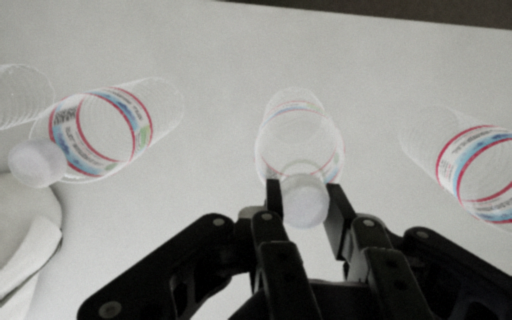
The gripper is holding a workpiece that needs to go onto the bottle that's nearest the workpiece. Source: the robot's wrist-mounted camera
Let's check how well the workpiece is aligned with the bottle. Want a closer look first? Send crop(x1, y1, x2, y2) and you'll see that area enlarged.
crop(250, 150, 350, 250)
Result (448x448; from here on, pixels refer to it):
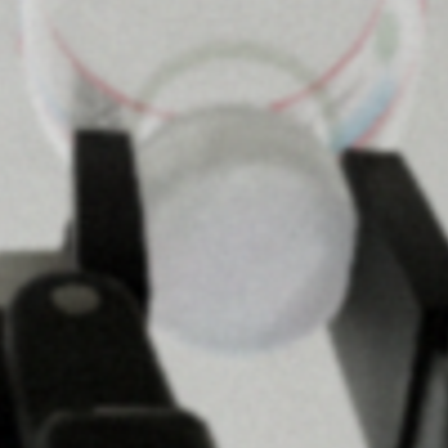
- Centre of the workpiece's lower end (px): [228, 211]
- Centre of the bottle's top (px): [237, 181]
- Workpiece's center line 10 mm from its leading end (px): [237, 251]
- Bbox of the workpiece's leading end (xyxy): [110, 102, 347, 314]
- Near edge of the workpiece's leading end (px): [215, 102]
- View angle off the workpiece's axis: 27°
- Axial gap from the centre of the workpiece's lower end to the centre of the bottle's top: 1.9 mm
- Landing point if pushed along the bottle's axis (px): [227, 204]

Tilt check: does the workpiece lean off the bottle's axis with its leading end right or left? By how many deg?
3° left

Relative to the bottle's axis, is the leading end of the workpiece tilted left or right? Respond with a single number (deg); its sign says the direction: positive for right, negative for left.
-3

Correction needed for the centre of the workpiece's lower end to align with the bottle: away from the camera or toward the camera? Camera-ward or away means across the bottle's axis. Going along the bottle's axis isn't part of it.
Toward

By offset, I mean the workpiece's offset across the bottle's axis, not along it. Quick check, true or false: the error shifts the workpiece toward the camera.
False
